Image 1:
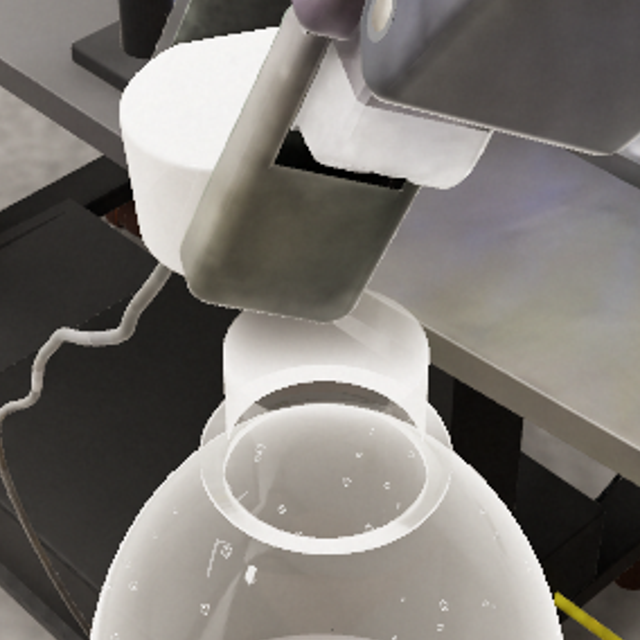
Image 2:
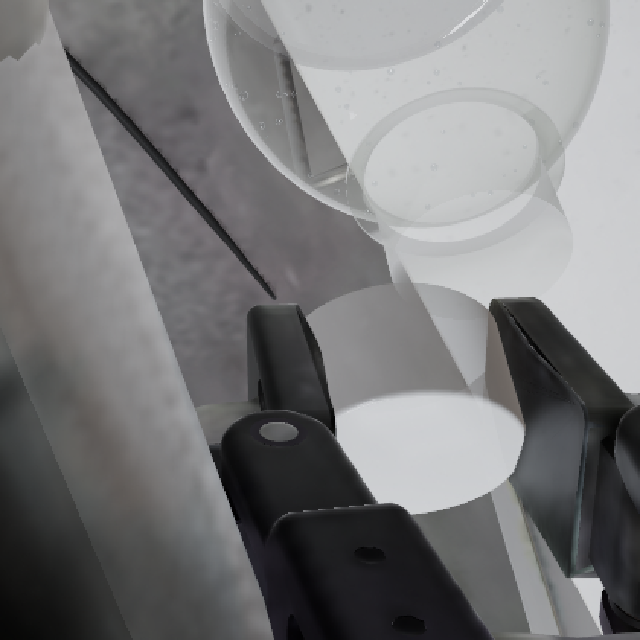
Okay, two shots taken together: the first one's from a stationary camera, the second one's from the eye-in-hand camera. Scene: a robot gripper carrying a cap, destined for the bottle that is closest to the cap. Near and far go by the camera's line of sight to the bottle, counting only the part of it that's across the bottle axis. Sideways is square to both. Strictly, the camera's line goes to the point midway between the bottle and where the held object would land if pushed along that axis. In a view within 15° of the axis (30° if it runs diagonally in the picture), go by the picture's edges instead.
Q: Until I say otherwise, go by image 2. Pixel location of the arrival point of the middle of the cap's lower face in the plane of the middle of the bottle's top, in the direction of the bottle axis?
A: x=358, y=212
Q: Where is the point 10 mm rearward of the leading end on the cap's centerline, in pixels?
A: x=402, y=410
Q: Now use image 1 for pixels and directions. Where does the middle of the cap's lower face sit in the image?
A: x=255, y=207
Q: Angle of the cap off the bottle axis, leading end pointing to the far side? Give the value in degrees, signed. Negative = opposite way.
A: +1
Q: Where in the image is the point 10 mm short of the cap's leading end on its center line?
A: x=247, y=144
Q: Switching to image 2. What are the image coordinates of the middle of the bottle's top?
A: x=455, y=181
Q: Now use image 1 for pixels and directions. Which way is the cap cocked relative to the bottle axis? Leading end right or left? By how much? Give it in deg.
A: 4 degrees right
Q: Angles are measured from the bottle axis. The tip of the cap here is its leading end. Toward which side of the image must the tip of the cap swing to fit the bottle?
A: Left
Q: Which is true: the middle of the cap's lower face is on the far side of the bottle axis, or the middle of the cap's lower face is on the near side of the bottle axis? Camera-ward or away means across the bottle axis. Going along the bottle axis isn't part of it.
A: far side
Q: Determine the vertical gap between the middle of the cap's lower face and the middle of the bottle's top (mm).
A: 30
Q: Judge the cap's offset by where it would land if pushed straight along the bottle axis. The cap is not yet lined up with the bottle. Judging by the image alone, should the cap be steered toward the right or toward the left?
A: Toward the right
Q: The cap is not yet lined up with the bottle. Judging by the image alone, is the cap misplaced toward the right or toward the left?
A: Toward the left
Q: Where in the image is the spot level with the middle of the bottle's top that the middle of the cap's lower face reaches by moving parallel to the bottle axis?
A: x=260, y=381
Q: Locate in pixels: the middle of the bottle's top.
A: x=325, y=448
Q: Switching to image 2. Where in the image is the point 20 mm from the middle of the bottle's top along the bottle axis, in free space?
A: x=484, y=270
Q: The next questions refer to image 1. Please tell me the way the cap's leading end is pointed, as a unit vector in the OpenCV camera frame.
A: [0.13, 0.75, 0.65]
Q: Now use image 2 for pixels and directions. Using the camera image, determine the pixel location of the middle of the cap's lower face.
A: x=390, y=351
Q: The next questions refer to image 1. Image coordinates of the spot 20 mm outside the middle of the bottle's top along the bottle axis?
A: x=325, y=334
